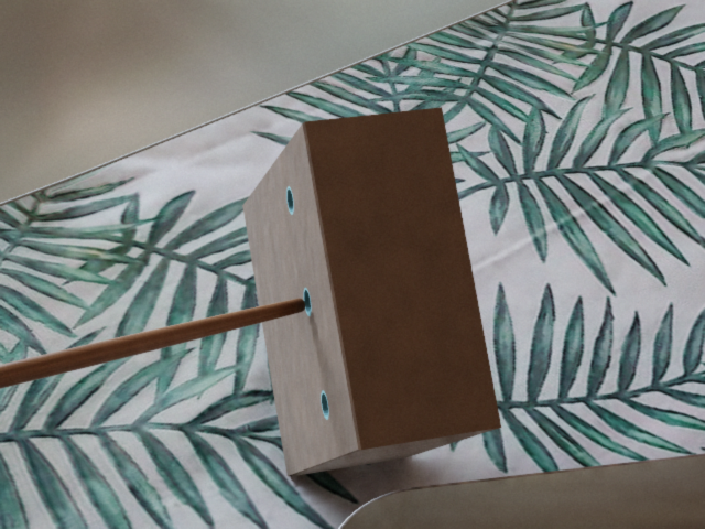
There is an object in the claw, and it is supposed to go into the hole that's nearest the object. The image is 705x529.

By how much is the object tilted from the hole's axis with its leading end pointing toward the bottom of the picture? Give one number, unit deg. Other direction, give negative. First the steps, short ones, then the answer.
Leading end at (303, 304)
50 mm back along its center line: (119, 348)
If it were straight, that would be at (108, 330)
The difference has a component of 18.7 px toward the bottom of the picture
At about 4.09 px/mm, that's 18.7 / 4.09 = 4.6 mm
Its back end leans asin(4.6 / 50) = 5° that way, so its leading end points toward the top of the picture
Answer: -5

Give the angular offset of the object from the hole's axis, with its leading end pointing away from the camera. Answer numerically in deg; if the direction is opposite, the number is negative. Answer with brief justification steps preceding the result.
If it were straight, the object would be seen about 77° from end-on
It's seen about 66° from end-on
Its back end leans 77 - 66 = 11° nearer to the camera, so its leading end points further from the camera
Answer: 11
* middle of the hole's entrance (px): (307, 301)
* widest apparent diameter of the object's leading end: 14 px
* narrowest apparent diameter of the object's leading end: 6 px
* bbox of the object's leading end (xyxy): [300, 297, 306, 311]
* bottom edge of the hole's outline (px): (308, 313)
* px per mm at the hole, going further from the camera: 0.9
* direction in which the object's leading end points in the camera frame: [0.88, -0.20, 0.43]
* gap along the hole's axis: 1.1 mm
